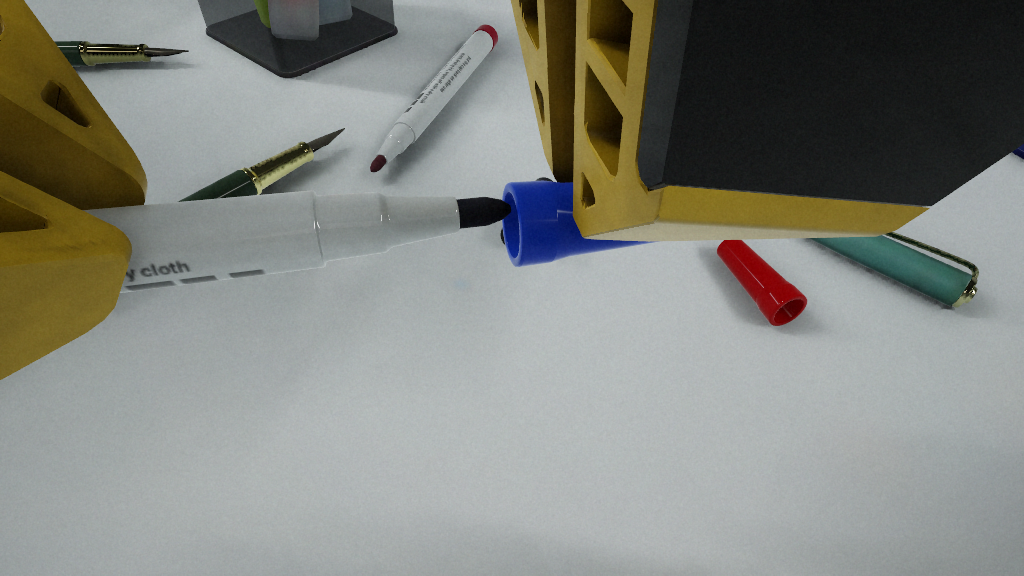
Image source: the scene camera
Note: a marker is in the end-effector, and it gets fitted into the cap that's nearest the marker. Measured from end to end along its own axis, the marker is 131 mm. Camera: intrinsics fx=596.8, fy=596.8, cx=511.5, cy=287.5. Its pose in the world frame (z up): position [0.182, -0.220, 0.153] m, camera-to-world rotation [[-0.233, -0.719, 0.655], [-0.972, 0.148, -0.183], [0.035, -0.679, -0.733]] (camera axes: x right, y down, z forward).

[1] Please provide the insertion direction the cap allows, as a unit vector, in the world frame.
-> [0.00, -1.00, -0.04]
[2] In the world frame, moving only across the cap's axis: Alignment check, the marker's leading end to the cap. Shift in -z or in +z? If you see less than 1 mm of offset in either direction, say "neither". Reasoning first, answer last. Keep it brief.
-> Move down in the image ≈ 2.7 mm, along [-0.66, 0.03, -0.75]
Move away from the camera ≈ 3.2 mm, along [0.76, 0.03, -0.65]
z: 2.7 × -0.75 + 3.2 × -0.65 = -4.1 mm
So: -z
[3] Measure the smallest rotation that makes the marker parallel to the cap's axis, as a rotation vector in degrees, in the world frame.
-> [1, 0, 0]
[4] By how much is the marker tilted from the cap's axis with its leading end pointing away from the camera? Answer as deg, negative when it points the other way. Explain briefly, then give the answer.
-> If it were straight, the marker would be seen about 77° from end-on
It's seen about 78° from end-on
Its back end leans 78 - 77 = 1° away from the camera, so its leading end points toward the camera
So: -1
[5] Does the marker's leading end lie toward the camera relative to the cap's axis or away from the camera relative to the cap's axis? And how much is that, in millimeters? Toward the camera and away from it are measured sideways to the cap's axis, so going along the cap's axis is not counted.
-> Toward, 3.2 mm
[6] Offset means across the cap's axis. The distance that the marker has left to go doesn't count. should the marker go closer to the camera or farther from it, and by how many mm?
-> farther from the camera, 3.2 mm
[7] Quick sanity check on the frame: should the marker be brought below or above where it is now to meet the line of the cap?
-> Below
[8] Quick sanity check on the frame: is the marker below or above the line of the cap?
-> Above
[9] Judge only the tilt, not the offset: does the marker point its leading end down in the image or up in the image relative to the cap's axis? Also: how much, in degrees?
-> Up, 1°
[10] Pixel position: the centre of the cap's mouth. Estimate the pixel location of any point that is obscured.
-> (510, 225)
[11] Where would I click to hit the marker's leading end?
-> (510, 208)
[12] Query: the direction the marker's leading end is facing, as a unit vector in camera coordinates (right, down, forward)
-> [0.97, -0.13, 0.20]
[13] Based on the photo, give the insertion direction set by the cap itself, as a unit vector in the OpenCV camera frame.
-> [0.97, -0.12, 0.21]
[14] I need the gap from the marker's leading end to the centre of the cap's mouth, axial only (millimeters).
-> 0.5 mm
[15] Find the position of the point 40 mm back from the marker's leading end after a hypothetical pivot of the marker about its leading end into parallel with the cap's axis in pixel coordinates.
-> (240, 233)
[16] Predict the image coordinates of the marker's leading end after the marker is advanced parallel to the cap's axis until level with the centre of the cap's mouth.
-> (513, 208)
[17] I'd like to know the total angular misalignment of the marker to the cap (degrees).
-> 1°
